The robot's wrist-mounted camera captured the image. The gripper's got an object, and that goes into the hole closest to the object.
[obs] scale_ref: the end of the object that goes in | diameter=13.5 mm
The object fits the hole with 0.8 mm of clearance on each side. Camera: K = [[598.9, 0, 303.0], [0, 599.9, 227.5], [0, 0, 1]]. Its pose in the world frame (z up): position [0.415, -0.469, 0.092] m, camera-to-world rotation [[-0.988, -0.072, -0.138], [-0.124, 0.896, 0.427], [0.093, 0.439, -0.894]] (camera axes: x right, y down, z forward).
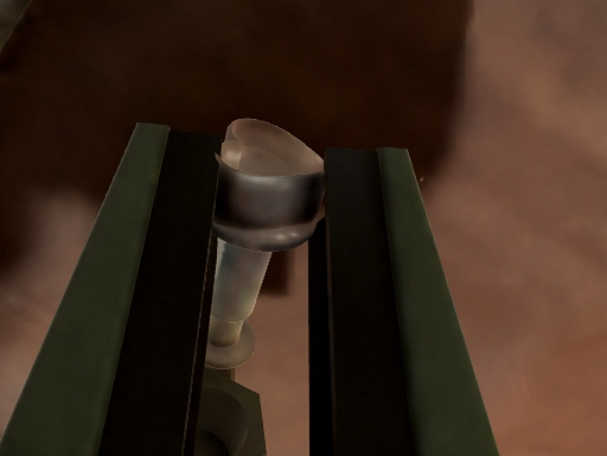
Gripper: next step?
Tilt the object's rear end 6 deg to the near side, pivoting on its leading end. Shift the object 0.31 cm right and 0.91 cm to the near side. Then guide it straight in.

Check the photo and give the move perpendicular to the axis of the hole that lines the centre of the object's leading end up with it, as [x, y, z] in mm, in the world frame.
[-0.9, 3.0, 9.0]

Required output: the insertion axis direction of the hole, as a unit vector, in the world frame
[0.13, 0.94, -0.30]

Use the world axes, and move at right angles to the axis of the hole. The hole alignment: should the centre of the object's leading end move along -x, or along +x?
-x

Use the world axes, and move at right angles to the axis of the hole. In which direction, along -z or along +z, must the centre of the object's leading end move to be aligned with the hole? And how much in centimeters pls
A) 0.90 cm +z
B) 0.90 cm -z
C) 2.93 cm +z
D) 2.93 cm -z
A

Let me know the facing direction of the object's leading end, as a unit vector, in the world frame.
[0.12, 0.97, -0.20]

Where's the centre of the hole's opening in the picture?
(208,423)

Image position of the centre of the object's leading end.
(218,342)

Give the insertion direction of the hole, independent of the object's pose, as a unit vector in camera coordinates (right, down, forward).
[-0.28, 0.70, 0.66]

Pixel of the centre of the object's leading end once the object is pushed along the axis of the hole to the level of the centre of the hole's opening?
(207,378)

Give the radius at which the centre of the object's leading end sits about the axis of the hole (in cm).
0.96 cm
